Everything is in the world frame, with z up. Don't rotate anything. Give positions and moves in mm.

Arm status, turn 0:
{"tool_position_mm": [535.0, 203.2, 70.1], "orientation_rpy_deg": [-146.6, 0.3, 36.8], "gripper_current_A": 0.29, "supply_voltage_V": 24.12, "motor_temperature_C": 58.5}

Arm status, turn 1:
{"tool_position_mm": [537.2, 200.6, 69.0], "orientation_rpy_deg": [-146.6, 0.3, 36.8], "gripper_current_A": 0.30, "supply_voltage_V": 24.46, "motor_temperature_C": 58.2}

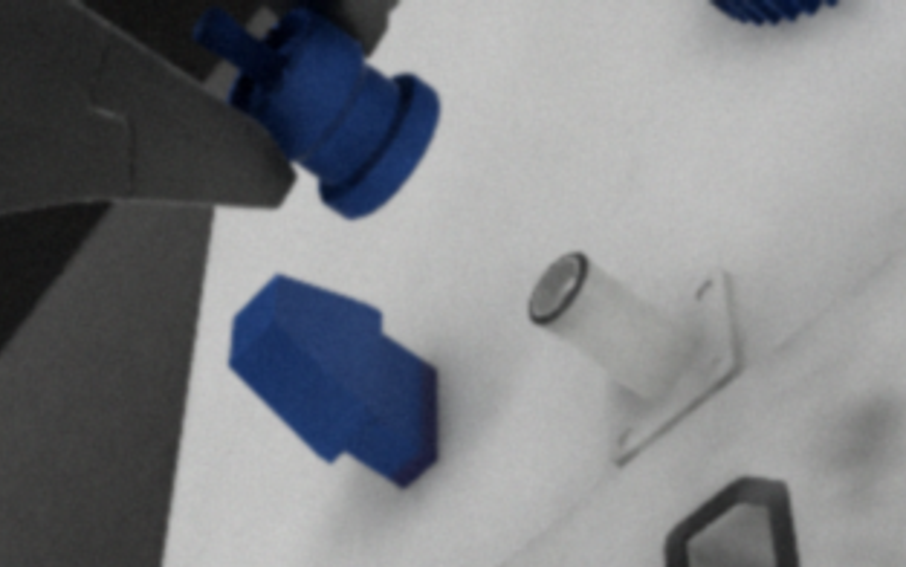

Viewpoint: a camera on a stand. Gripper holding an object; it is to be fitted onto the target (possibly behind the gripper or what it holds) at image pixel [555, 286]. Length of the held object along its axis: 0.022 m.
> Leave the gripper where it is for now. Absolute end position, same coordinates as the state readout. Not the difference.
[537.2, 200.6, 69.0]
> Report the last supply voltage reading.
24.46 V
